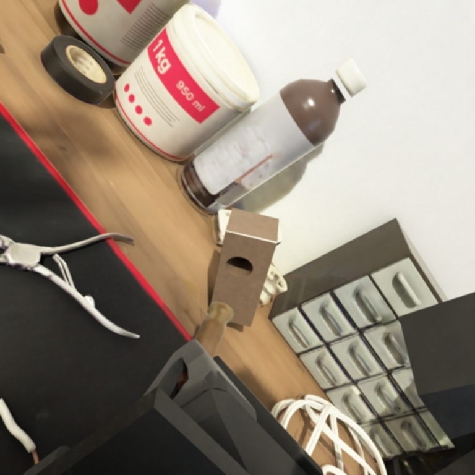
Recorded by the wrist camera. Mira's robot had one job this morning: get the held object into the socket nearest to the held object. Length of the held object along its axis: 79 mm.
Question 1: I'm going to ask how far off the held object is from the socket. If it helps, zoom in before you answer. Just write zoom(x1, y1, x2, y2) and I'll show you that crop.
zoom(140, 170, 330, 360)
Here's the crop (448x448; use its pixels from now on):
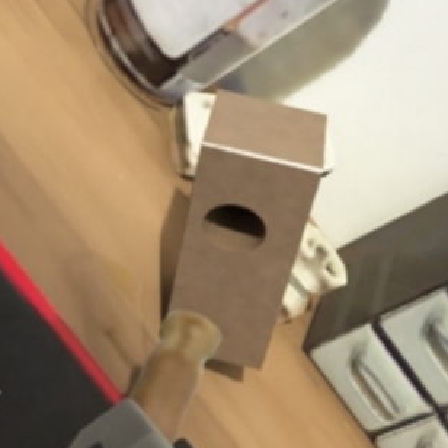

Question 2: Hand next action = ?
Swing the held object's back end 7.6 degrees right and 4.3 degrees towards the camera, pivoting on its leading end. Shift the held object 5.0 mm right and 7.2 mm away from the camera. Then push it straight in.

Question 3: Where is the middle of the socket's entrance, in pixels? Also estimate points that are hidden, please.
x=233, y=228

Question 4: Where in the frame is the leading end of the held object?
x=193, y=327

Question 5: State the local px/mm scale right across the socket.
3.2

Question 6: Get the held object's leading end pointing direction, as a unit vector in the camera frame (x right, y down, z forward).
[0.28, -0.57, 0.77]

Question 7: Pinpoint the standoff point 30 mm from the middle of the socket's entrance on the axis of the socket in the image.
x=220, y=294

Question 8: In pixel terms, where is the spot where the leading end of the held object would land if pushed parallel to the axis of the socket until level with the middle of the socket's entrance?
x=222, y=207

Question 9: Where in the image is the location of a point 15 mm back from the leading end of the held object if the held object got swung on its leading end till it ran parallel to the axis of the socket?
x=183, y=372
